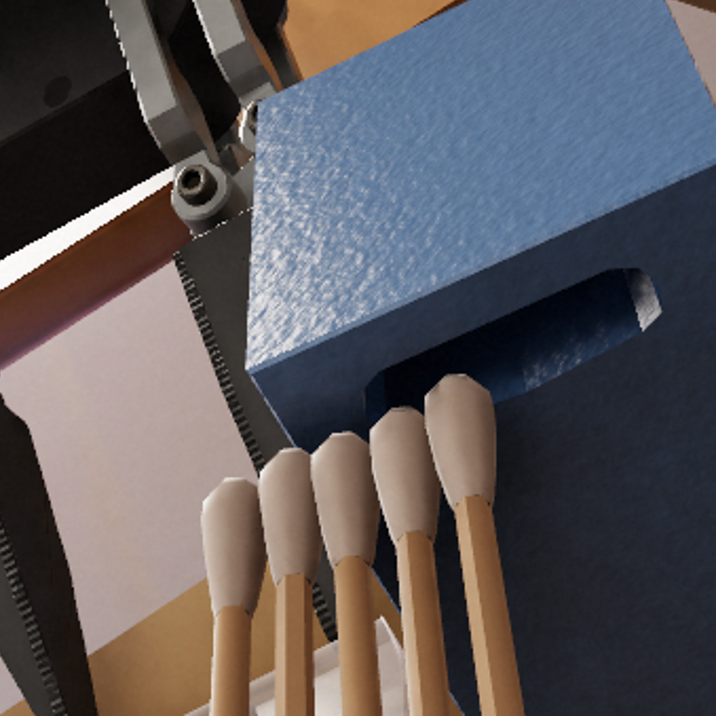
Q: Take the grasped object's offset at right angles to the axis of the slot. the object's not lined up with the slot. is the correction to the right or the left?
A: to the right
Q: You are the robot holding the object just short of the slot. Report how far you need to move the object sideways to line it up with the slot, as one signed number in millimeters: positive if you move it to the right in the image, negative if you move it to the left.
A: +11.5 mm
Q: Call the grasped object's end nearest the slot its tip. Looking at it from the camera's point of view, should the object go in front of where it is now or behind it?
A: front
